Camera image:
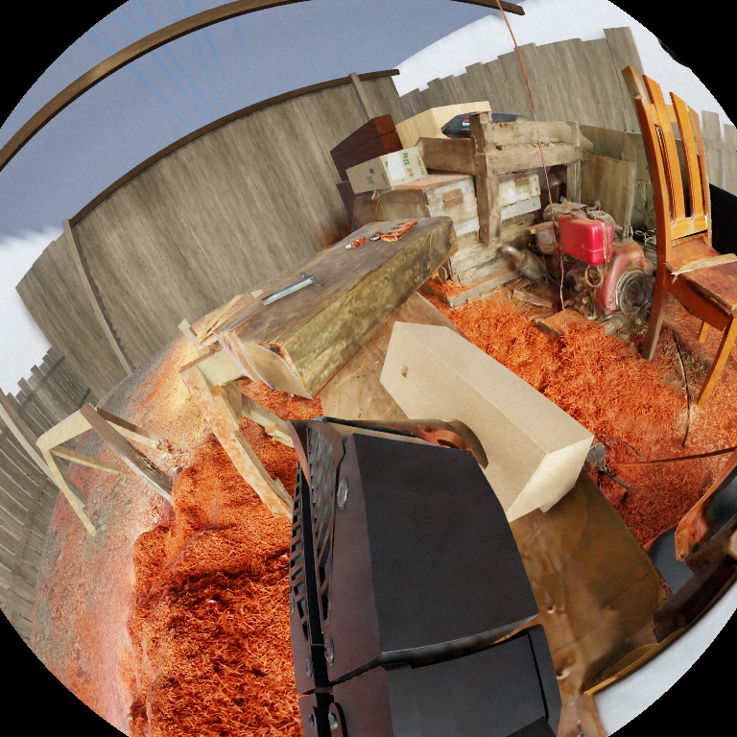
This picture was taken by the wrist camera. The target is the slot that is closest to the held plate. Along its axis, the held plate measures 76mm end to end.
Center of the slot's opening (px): (466, 436)
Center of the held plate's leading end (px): (457, 437)
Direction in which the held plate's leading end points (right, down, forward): [0.84, 0.09, 0.54]
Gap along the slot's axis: 10.8 mm
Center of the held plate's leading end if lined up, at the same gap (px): (450, 439)
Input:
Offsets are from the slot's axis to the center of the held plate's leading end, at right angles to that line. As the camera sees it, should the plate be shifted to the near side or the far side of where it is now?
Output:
the far side
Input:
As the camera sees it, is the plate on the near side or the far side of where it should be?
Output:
the near side
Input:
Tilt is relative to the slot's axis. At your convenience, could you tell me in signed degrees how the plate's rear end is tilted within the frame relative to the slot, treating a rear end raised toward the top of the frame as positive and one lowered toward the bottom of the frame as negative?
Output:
+1.9°
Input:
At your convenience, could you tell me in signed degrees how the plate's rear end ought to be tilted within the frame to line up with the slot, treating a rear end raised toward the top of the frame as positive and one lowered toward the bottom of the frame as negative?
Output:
-1.9°
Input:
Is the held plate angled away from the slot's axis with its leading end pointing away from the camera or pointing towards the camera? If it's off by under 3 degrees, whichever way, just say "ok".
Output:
Away
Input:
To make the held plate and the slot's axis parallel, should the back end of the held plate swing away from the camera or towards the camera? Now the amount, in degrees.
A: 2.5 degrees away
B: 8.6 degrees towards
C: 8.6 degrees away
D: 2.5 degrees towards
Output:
C
